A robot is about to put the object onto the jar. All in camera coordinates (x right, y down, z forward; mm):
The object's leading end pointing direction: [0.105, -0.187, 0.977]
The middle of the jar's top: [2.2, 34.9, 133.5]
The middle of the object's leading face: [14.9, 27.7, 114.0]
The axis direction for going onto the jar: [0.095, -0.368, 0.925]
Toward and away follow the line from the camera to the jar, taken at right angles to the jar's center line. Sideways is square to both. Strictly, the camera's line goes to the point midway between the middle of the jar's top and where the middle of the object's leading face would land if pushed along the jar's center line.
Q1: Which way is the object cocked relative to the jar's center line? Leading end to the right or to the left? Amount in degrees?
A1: right, 1 degree
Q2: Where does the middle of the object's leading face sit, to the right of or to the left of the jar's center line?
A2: right
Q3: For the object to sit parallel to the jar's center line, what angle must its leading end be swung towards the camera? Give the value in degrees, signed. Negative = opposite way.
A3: 11
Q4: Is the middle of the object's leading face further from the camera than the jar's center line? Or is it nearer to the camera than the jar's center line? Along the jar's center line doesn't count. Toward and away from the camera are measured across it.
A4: nearer
